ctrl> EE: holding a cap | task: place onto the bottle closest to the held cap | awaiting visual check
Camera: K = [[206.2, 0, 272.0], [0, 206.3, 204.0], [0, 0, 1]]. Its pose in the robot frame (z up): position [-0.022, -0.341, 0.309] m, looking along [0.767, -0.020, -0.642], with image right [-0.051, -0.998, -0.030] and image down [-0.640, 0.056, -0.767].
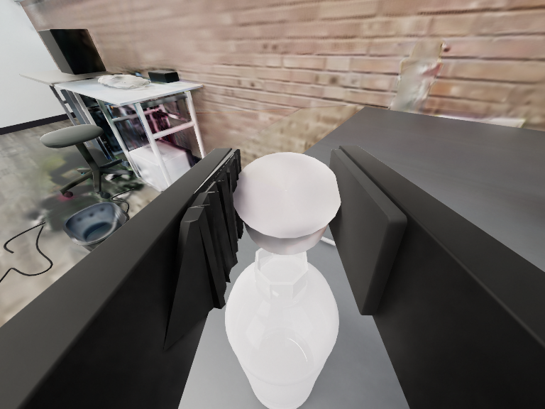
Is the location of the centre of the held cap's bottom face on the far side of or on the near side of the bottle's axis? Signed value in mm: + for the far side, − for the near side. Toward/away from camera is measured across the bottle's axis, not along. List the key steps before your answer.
Bottom at (285, 215), bottle at (281, 260)
Gap along the axis ≈ 28.3 mm
Pushed straight on, it lands at (284, 259)
Its miss has a component of 0.7 px to the far side
Scale that way ≈ 1.8 px/mm
Offset = 0.7 / 1.8 = 0.4 mm
So: +0.4
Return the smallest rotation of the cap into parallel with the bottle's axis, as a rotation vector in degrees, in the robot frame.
[1, 15, 0]
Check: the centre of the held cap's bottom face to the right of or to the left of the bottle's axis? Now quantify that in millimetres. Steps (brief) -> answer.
Bottom at (285, 215), bottle at (281, 260)
Gap along the axis ≈ 28.3 mm
Pushed straight on, it lands at (284, 259)
Its miss has a component of 3.8 px right
Scale that way ≈ 2.12 px/mm
Offset = 3.8 / 2.12 = 1.8 mm
So: 1.8 mm right
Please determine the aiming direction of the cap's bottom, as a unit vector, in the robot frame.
[0.26, -0.02, -0.97]
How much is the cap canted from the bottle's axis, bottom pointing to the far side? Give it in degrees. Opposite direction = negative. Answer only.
+15
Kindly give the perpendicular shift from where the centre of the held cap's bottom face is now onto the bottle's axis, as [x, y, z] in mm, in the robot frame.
[-0.2, 1.8, 0.0]
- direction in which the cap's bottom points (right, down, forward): [0.04, 0.57, 0.82]
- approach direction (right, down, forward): [0.03, 0.77, 0.64]
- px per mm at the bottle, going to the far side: 1.8
